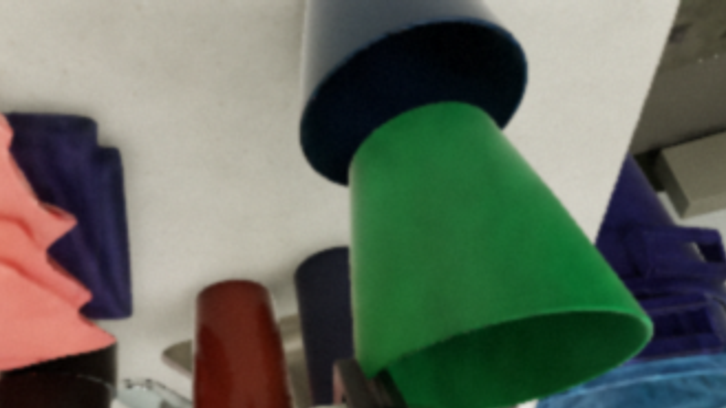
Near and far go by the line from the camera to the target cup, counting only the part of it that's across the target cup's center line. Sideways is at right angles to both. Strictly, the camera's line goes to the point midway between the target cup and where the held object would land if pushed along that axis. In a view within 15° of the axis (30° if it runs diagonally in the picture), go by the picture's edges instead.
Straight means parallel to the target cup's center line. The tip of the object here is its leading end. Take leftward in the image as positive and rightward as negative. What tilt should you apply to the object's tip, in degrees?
-2°
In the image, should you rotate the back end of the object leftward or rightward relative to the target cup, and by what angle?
Leftward, 2°
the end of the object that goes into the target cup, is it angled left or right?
left
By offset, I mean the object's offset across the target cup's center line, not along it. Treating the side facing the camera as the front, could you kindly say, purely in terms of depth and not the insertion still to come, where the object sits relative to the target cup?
Behind it
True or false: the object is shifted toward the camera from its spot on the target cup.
False
